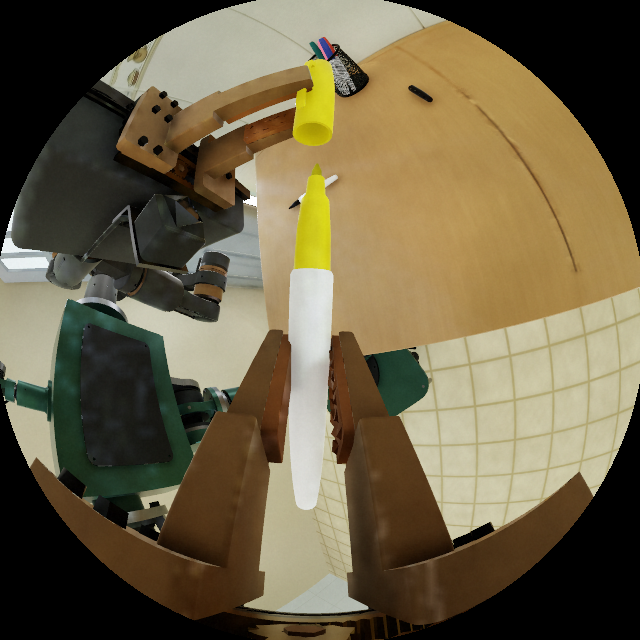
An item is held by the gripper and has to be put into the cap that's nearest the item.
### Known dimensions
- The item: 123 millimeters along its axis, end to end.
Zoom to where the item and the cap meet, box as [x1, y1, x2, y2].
[220, 110, 380, 270]
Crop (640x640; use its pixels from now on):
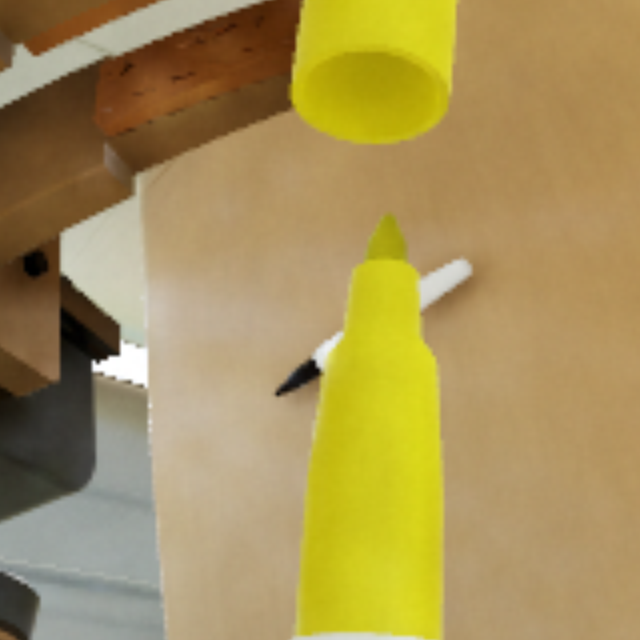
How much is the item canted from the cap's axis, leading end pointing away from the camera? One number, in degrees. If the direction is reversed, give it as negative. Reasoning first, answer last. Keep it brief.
Leading end at (388, 217)
30 mm back along its center line: (371, 563)
If it were straight, that would be at (365, 561)
The difference has a component of 2.5 px farther from the camera
At about 3.63 px/mm, that's 2.5 / 3.63 = 0.7 mm
Its back end leans asin(0.7 / 30) = 1° that way, so its leading end points closer to the camera
So: -1
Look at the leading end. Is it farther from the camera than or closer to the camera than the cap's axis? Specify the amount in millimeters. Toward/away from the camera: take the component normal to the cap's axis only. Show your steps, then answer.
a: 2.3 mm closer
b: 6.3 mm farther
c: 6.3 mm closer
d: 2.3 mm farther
Leading end at (388, 217), cap at (369, 96)
Gap along the axis ≈ 12.1 mm
Pushed straight in, it lands at (396, 115)
Its miss has a component of 17.0 px farther from the camera
Scale that way ≈ 7.42 px/mm
Offset = 17.0 / 7.42 = 2.3 mm
So: d
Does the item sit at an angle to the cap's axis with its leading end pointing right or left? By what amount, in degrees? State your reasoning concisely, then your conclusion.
Leading end at (388, 217)
30 mm back along its center line: (371, 563)
If it were straight, that would be at (365, 561)
The difference has a component of 6.6 px right
At about 14.19 px/mm, that's 6.6 / 14.19 = 0.5 mm
Its back end leans asin(0.5 / 30) = 1° that way, so its leading end points left
So: 1° left
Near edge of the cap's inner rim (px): (373, 50)
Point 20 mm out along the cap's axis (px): (352, 277)
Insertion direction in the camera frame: [0.05, -1.00, -0.04]
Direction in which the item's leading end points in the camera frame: [0.04, -1.00, -0.07]
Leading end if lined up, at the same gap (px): (359, 198)
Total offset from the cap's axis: 3.3 mm
